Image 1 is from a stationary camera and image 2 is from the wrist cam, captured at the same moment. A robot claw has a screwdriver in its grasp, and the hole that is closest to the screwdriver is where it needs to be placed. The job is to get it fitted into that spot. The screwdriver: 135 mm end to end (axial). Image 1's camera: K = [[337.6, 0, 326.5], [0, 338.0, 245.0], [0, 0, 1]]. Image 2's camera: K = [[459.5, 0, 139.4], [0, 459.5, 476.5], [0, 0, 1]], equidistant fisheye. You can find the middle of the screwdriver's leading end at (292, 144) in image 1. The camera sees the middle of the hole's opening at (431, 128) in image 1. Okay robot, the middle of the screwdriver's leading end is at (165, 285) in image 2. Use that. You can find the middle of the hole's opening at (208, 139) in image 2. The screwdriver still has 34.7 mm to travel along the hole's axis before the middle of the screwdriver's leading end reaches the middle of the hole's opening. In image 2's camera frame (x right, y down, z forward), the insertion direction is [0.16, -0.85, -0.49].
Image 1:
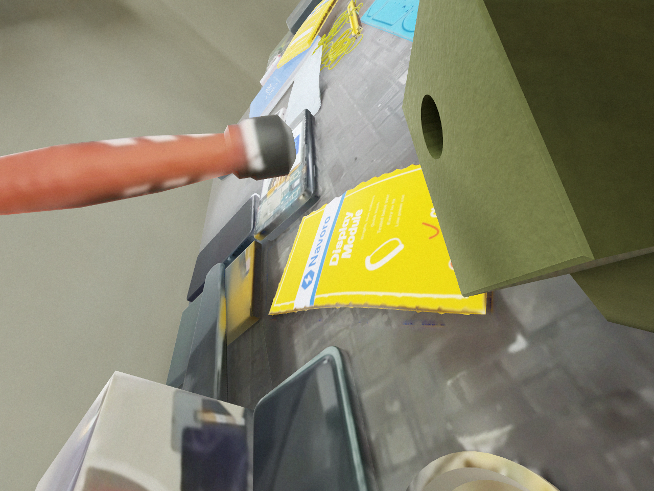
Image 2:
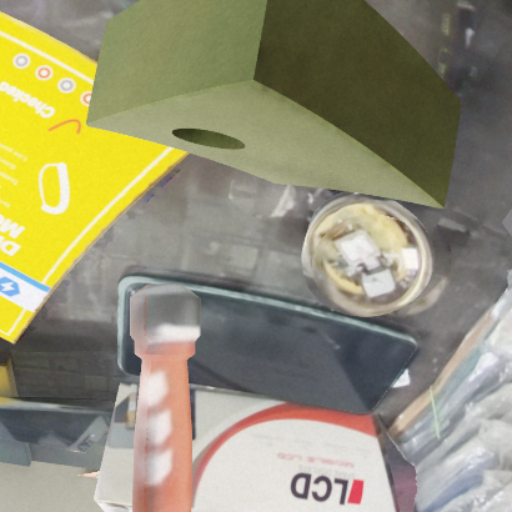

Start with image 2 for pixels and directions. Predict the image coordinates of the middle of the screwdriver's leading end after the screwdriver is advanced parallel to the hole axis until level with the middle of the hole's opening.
(194, 132)
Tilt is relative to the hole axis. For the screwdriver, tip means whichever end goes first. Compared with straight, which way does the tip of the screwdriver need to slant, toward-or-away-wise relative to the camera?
Toward the camera
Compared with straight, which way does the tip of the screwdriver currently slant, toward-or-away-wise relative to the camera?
Away from the camera
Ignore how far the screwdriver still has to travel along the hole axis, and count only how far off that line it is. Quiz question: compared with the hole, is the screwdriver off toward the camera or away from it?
Toward it
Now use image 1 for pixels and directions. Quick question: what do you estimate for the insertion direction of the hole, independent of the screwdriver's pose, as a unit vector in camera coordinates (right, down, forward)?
[0.97, -0.23, -0.06]
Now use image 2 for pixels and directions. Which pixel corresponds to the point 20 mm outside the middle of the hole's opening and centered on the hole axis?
(192, 223)
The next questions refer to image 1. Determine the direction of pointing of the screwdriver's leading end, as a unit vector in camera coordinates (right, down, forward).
[0.96, -0.20, 0.19]
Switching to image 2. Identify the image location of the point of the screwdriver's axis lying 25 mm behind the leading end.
(163, 398)
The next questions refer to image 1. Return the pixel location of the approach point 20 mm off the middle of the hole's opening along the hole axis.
(353, 148)
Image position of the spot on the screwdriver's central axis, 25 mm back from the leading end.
(191, 158)
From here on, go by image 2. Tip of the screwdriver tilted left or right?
Left
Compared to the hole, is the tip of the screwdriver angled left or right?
Left.
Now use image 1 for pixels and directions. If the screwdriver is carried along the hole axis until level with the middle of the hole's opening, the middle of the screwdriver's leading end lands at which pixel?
(426, 109)
